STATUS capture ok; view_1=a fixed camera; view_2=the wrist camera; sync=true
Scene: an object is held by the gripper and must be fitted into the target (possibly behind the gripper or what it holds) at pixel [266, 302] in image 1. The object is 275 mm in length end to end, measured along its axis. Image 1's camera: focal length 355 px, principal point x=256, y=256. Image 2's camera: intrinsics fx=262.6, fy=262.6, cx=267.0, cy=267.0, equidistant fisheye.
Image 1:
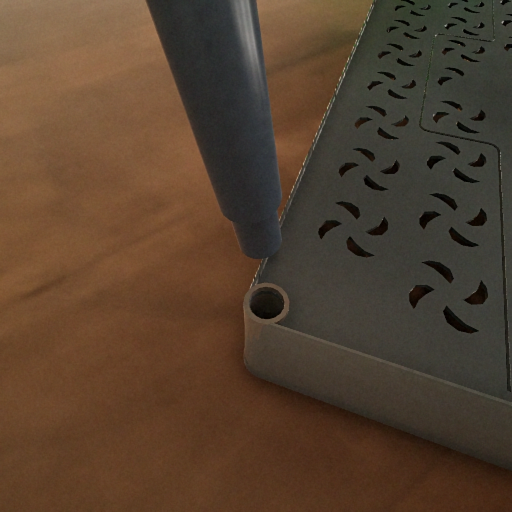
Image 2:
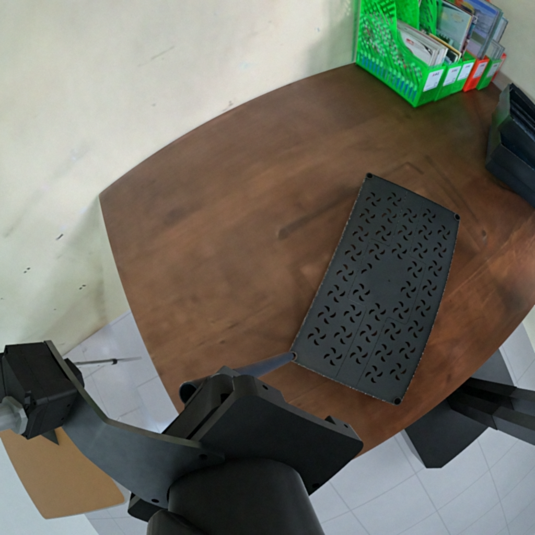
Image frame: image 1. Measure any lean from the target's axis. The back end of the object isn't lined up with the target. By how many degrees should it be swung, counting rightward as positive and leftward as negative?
+9°
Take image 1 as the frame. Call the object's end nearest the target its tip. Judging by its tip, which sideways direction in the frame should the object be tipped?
Left
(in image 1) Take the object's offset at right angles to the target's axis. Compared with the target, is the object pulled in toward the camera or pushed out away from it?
Pushed out
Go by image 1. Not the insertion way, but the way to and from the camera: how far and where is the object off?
3.1 mm too far from the camera
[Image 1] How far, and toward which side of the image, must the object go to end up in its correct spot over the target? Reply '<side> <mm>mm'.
right 2.6mm
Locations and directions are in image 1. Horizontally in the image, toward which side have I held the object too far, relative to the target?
The left.
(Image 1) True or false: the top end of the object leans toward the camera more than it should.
True
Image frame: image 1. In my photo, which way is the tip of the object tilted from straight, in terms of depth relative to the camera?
Away from the camera
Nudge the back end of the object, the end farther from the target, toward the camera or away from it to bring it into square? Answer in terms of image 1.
Away from it
